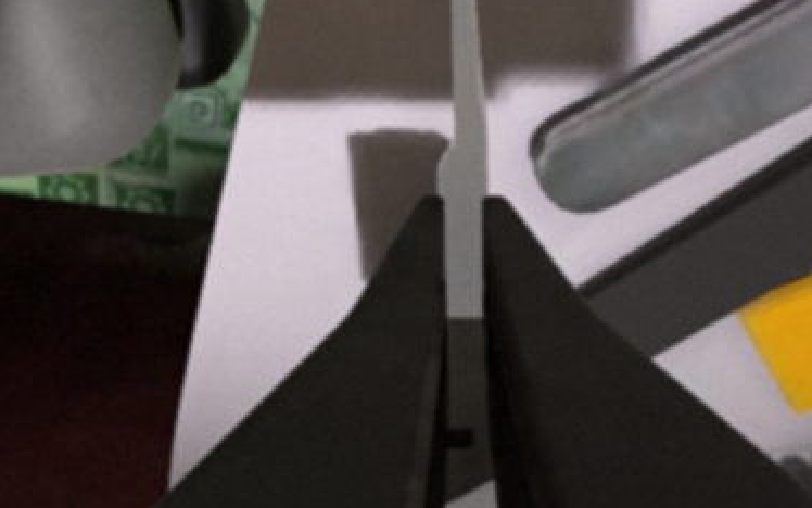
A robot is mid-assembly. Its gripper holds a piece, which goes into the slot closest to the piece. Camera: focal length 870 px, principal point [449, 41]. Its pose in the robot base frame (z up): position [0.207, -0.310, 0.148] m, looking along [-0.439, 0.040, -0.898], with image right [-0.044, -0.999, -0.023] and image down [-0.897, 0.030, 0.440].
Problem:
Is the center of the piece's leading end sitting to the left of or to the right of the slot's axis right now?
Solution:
right
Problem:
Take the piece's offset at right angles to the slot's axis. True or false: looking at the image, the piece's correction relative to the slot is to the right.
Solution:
False
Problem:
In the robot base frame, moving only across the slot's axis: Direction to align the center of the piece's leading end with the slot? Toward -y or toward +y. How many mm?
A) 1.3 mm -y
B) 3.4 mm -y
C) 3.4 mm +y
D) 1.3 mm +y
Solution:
C
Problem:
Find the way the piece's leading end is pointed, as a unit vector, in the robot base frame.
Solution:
[-0.99, 0.01, 0.15]
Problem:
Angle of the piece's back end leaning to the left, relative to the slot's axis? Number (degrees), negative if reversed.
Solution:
-1
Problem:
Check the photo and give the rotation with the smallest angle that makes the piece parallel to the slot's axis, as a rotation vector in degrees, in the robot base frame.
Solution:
[0, -8, 0]
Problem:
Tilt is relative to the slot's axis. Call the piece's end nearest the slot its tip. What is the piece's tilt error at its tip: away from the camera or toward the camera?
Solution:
The tip is off by 8° toward the camera.
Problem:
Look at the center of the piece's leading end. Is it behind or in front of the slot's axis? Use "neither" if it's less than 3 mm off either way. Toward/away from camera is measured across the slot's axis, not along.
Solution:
neither
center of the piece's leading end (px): [465, 315]
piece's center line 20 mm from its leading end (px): [460, 177]
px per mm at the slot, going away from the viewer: 6.0
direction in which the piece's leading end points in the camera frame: [0.03, 0.95, 0.30]
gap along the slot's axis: 22.7 mm
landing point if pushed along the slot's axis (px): [470, 436]
